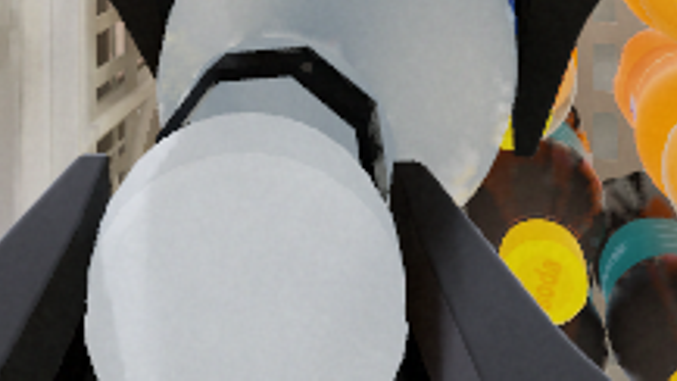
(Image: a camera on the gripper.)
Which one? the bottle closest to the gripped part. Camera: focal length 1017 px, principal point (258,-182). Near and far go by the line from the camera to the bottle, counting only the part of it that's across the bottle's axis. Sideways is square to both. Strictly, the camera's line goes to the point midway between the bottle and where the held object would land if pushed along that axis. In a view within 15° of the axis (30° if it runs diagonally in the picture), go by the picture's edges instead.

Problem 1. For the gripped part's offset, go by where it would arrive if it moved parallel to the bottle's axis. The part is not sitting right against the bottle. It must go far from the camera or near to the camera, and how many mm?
Near to the camera, by 6 mm.
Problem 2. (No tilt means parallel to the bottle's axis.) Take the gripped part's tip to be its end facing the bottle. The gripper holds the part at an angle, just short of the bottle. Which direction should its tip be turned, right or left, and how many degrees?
Right, 12 degrees
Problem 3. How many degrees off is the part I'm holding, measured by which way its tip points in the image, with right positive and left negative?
-12°
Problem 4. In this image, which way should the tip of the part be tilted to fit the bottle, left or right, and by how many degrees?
Right, 12 degrees
